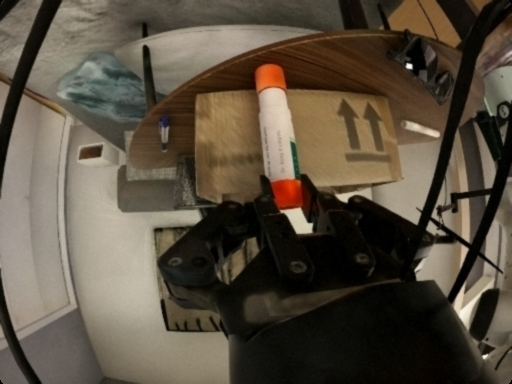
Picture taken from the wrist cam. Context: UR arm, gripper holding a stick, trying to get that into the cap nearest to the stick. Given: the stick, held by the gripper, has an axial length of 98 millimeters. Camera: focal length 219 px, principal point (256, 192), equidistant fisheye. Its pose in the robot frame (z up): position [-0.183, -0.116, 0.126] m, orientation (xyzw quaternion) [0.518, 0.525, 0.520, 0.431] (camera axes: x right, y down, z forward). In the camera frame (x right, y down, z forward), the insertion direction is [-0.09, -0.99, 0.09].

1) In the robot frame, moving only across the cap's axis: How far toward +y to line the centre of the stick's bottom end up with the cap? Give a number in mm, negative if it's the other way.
0.2
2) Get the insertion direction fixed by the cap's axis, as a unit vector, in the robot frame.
[0.00, 0.00, -1.00]
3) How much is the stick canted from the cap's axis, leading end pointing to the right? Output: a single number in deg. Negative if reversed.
-1
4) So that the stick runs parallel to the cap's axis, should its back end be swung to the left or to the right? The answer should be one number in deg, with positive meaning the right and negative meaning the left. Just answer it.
-1
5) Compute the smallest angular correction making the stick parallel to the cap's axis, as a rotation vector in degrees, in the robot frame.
[-1, 6, 0]
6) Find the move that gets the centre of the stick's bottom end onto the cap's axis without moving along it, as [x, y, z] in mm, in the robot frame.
[0.1, 0.2, 0.0]
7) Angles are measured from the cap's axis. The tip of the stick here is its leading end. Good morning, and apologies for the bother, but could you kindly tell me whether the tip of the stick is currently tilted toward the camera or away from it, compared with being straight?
Away
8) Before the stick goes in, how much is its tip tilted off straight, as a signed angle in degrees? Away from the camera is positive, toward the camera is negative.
+6°
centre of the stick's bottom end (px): (272, 95)
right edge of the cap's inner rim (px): (285, 92)
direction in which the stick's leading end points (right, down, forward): [-0.09, -0.98, 0.18]
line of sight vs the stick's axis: 55°
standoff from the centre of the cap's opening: 1.9 mm
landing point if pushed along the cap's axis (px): (271, 93)
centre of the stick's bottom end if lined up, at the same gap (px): (272, 95)
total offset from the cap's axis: 0.2 mm
